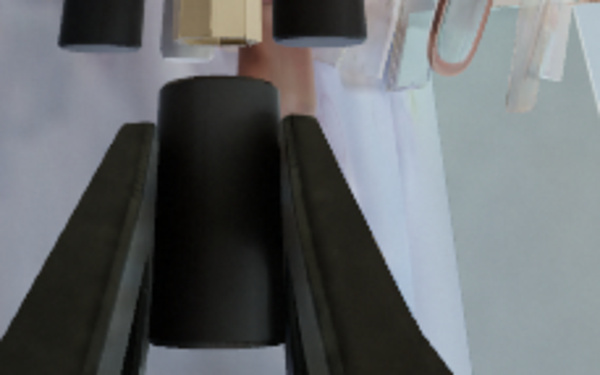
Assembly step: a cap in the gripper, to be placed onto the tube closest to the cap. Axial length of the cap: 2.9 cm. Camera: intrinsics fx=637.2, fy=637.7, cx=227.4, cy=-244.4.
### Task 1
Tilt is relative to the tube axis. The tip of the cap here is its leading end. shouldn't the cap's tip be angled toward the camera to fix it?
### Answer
yes

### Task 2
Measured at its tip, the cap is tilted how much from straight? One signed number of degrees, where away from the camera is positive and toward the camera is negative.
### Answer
+8°
